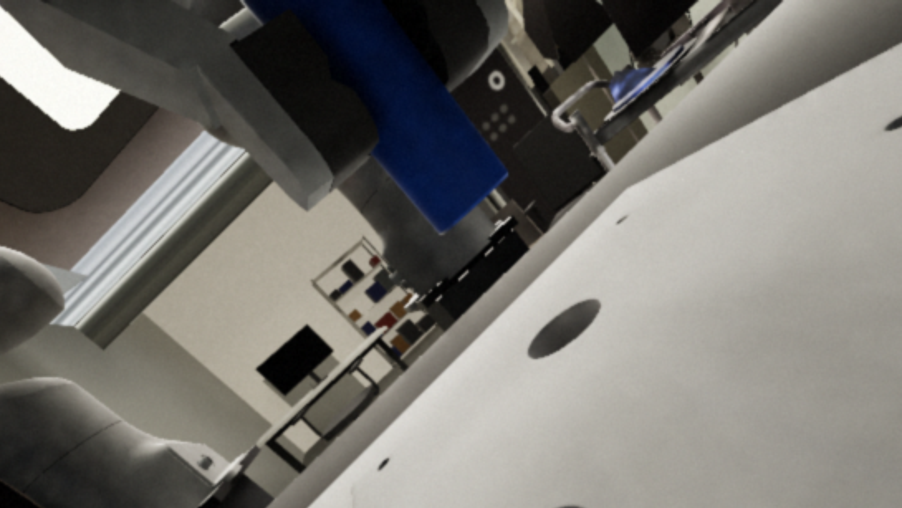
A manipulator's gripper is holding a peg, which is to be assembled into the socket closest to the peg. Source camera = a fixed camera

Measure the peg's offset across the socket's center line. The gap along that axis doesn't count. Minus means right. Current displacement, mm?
-1.7 mm
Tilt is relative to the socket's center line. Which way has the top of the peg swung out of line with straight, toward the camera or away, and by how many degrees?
Toward the camera, 2°
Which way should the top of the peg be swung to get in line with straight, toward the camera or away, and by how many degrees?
Away from the camera, 2°
